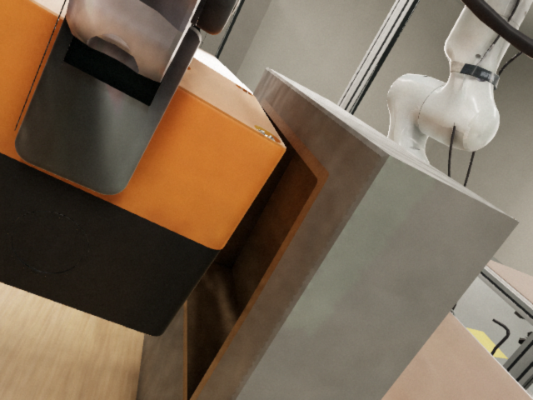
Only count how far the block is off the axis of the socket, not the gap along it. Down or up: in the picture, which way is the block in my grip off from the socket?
up
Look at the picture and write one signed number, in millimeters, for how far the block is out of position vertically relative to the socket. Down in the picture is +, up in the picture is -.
-7.4 mm
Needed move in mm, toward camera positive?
8.2 mm
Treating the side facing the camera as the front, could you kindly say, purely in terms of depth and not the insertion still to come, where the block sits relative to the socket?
Behind it
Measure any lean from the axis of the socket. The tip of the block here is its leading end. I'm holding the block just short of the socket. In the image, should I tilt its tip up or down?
Up
